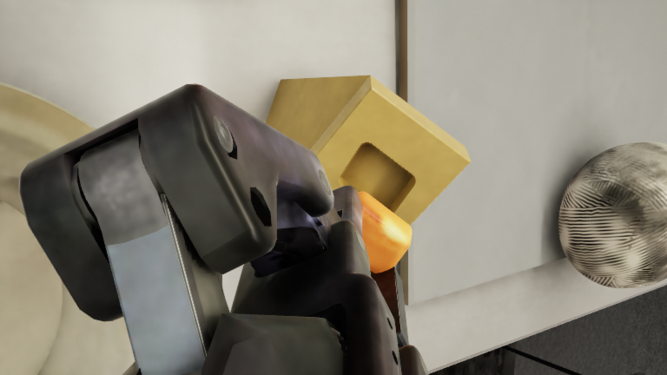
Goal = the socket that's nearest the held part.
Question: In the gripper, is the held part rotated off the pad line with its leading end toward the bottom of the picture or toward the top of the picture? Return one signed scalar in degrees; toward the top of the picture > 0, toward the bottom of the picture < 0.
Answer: 3.7

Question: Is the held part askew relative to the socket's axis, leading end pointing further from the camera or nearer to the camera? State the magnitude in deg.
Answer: 1.7° further

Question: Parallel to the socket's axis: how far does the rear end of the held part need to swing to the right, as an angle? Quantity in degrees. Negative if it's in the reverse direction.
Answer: 4.4

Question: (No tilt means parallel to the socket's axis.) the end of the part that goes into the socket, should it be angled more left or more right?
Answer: left

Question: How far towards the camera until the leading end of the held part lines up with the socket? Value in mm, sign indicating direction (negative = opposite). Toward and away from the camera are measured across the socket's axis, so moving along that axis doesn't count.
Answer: -1.1

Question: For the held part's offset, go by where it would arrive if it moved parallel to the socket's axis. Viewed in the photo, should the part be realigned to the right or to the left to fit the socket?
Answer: Right

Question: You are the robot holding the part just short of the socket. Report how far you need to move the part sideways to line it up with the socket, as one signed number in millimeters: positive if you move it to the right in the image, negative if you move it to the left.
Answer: +2.0 mm

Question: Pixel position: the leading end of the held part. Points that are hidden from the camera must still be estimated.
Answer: [374, 224]

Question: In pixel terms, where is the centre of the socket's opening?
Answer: [377, 180]

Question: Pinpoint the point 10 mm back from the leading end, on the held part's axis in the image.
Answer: [372, 240]

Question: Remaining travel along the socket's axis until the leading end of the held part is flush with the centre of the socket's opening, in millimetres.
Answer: 32.6 mm

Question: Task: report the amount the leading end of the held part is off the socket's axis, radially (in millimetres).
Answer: 2.3
